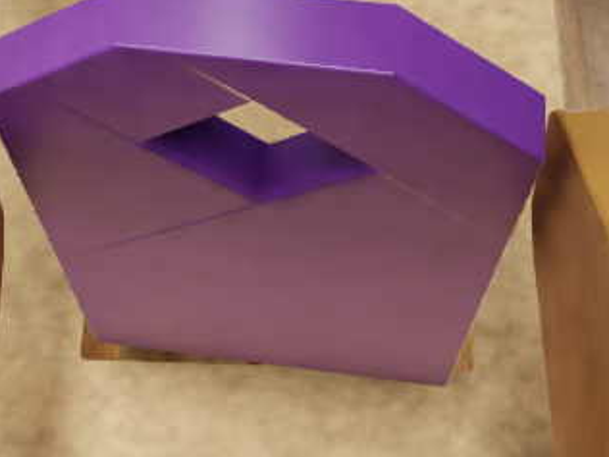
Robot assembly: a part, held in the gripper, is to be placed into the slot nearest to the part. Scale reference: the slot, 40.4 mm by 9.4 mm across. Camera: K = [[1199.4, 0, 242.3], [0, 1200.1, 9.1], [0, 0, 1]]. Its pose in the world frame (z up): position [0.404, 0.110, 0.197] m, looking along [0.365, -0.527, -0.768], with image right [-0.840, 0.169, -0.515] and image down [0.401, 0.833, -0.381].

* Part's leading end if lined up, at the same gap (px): (275, 316)
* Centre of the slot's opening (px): (276, 320)
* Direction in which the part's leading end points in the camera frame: [0.03, 0.52, 0.85]

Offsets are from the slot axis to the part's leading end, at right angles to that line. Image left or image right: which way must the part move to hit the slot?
Image right

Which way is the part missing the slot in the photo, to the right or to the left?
It's missing it to the left.

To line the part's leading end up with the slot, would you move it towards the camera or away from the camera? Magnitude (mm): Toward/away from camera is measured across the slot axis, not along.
Away, 2 mm

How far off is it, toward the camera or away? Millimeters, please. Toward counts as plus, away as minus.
+2 mm
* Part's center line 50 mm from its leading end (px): (261, 124)

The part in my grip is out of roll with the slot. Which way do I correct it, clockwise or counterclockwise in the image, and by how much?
Counterclockwise, by 5°.

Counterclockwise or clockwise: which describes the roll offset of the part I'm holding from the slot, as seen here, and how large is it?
Clockwise, 5°.

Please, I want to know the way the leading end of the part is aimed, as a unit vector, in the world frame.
[0.49, -0.01, -0.87]

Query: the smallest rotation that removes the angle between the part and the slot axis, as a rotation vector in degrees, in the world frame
[-1, 1, 0]

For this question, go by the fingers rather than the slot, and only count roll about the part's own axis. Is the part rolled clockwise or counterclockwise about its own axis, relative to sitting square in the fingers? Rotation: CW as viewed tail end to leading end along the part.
Clockwise
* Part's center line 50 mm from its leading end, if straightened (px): (255, 137)

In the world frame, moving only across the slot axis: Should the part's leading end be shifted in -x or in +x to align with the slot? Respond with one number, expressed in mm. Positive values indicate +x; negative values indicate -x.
-1

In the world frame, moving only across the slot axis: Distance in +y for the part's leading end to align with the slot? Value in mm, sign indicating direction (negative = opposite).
-2
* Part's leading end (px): (271, 340)

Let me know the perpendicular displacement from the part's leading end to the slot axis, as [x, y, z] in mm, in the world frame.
[-0.9, -2.4, -0.4]
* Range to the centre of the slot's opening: 13.0 cm
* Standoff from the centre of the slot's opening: 1 mm
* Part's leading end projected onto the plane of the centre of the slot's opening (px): (271, 344)

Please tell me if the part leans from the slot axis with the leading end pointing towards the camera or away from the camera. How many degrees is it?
Towards, 1°

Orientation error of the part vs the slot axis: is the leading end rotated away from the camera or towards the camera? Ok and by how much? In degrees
Towards, 1°

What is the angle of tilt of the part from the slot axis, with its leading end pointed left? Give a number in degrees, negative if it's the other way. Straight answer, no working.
1
